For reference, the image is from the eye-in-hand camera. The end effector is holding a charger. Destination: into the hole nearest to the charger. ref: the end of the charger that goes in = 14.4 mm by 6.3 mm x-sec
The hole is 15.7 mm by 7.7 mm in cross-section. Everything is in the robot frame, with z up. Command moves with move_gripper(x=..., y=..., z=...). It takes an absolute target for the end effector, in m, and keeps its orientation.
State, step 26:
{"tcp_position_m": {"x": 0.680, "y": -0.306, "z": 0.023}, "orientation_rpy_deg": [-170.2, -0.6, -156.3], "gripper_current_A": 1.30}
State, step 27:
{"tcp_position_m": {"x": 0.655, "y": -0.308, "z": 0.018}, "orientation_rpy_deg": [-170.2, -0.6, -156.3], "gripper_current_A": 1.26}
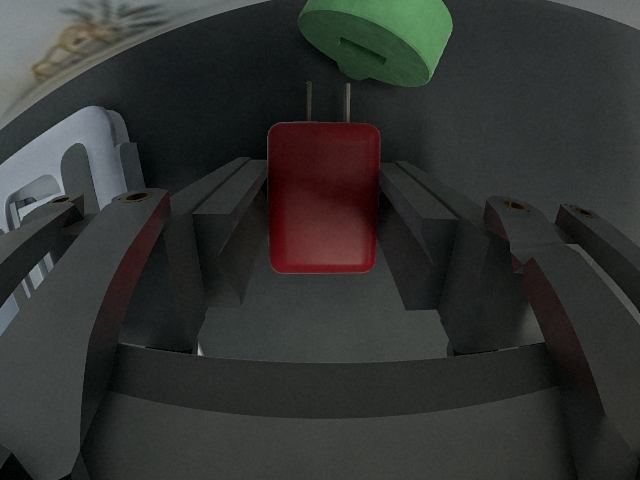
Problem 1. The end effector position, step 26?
{"x": 0.680, "y": -0.306, "z": 0.023}
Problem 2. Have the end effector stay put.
move_gripper(x=0.655, y=-0.308, z=0.018)
